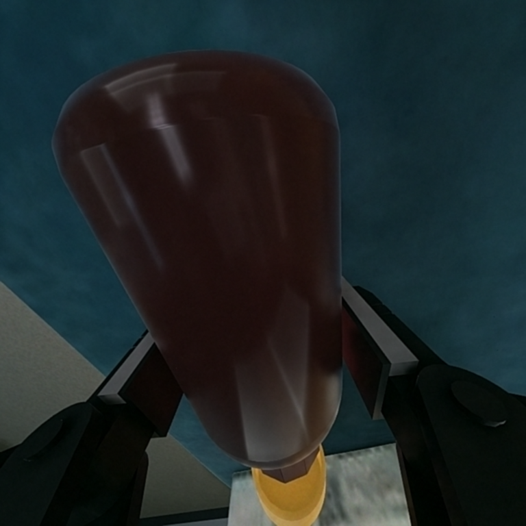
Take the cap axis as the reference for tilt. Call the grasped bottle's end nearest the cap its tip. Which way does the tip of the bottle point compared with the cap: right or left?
Right

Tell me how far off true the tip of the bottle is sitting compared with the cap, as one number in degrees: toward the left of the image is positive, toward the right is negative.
-3.2°

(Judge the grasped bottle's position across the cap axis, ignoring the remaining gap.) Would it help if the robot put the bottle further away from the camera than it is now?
Yes
